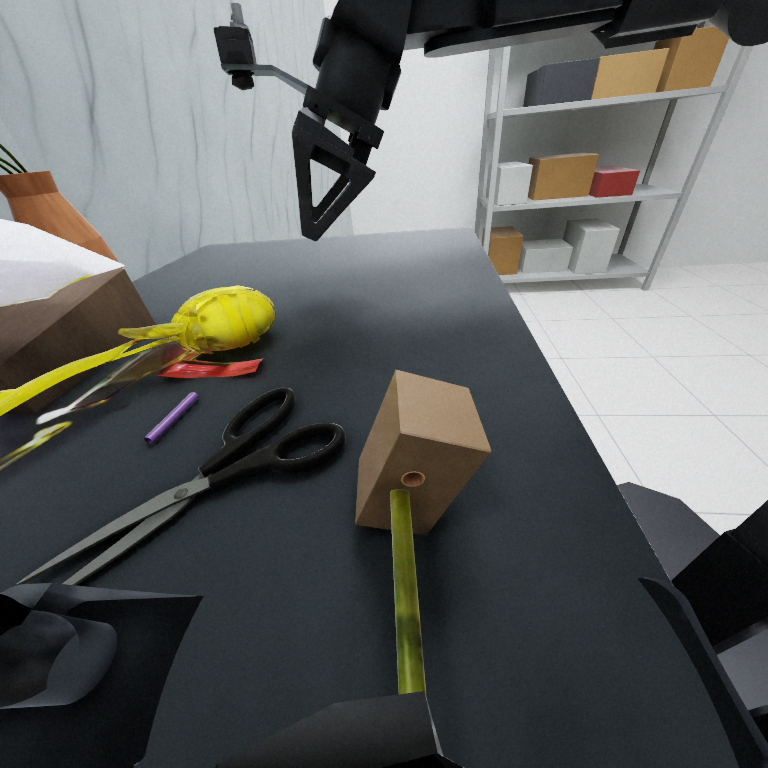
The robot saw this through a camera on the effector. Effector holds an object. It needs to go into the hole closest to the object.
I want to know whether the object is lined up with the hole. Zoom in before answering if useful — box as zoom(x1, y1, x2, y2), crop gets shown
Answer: zoom(320, 450, 450, 580)
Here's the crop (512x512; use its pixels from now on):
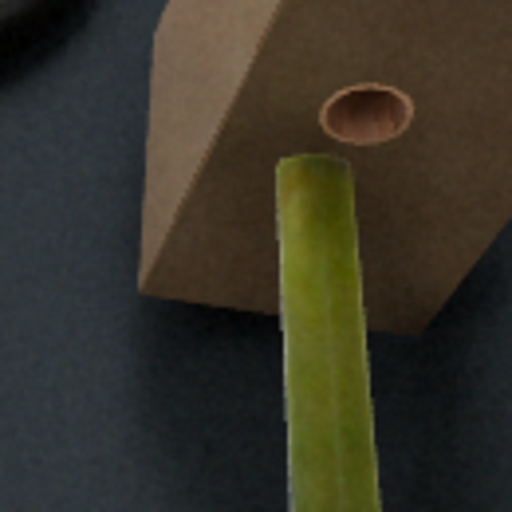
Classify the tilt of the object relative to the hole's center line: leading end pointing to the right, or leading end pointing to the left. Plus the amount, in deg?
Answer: right, 1 degree
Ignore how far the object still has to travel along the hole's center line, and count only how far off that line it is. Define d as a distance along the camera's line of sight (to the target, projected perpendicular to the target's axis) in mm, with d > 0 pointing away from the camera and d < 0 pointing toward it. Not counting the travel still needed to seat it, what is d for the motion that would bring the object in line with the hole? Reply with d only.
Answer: -1.7
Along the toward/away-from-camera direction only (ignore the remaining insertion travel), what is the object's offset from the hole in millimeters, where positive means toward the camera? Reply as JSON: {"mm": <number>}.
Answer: {"mm": -1.7}
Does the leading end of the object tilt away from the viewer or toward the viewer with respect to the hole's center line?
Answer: toward
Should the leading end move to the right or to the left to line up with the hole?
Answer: right
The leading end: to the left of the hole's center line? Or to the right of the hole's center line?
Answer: left
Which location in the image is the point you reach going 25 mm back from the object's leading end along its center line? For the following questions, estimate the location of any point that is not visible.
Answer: (327, 427)
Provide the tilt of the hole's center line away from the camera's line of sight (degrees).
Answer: 54 degrees
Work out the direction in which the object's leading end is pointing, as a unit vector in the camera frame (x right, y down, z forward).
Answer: [-0.02, -0.70, 0.71]
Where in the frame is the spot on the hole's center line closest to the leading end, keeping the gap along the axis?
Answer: (369, 145)
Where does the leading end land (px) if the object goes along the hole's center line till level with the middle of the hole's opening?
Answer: (310, 128)
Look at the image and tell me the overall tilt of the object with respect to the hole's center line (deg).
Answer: 7 degrees
